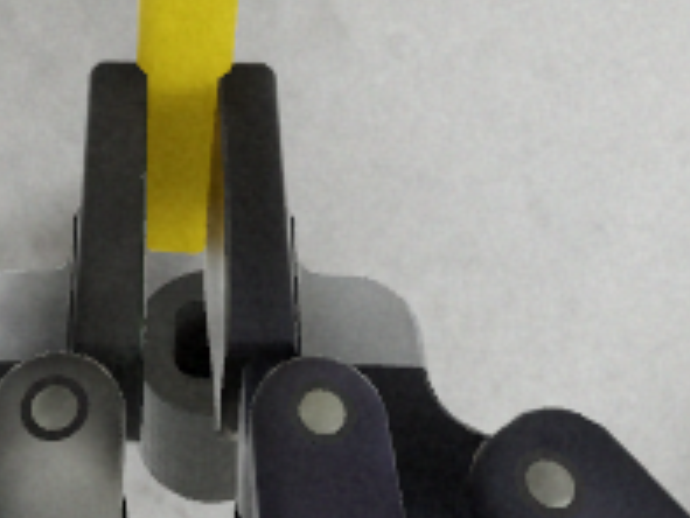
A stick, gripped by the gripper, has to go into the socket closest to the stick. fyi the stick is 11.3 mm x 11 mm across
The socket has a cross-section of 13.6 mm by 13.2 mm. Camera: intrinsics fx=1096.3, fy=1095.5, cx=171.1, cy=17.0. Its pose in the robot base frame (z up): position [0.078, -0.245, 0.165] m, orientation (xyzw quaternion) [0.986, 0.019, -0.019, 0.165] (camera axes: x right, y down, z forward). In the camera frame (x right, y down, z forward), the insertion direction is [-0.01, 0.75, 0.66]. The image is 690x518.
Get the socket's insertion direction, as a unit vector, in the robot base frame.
[0.00, -0.93, -0.37]
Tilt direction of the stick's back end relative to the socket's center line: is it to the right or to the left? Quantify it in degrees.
Right, 1.3°
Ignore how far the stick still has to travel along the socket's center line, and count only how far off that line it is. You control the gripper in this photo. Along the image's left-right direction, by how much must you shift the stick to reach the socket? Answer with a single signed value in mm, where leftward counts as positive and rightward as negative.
-6.8 mm
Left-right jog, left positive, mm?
-6.8 mm
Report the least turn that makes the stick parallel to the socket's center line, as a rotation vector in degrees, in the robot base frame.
[-1, 0, 1]
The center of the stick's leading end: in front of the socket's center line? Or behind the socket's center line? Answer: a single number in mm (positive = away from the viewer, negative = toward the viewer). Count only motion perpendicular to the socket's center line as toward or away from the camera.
-1.3
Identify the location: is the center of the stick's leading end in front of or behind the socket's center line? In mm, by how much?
In front, 1.3 mm
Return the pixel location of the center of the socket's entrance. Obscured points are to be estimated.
[216, 338]
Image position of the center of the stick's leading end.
[175, 227]
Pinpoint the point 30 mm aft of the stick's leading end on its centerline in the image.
[184, 72]
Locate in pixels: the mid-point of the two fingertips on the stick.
[180, 114]
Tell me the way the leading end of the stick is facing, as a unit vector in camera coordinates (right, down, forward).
[-0.03, 0.74, 0.67]
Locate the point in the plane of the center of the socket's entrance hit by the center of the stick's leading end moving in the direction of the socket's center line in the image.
[172, 343]
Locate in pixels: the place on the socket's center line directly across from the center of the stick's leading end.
[224, 222]
